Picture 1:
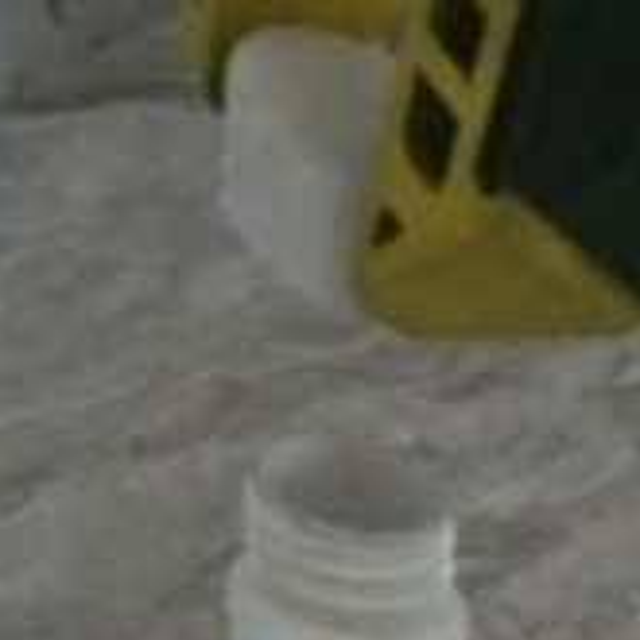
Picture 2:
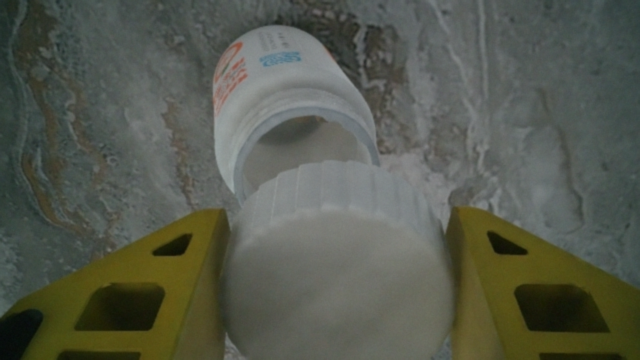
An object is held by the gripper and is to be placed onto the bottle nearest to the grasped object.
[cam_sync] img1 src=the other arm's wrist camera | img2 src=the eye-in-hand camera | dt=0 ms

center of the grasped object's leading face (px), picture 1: (357, 236)
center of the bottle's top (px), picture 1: (351, 481)
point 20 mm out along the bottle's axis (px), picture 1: (352, 349)
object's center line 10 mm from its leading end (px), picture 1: (368, 162)
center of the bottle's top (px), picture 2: (308, 177)
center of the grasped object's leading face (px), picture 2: (336, 256)
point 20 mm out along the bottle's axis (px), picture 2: (322, 216)
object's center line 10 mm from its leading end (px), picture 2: (337, 290)
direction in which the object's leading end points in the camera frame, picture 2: [0.02, -0.48, 0.88]
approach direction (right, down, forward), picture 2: [-0.16, -0.41, 0.90]
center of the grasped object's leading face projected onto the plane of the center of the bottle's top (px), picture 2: (309, 181)
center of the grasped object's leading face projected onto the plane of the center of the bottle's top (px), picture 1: (354, 480)
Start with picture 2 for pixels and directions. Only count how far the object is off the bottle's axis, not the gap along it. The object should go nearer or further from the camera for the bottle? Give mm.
Nearer, 1 mm.
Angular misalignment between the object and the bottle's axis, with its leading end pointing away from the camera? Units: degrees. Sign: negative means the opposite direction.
-1.0
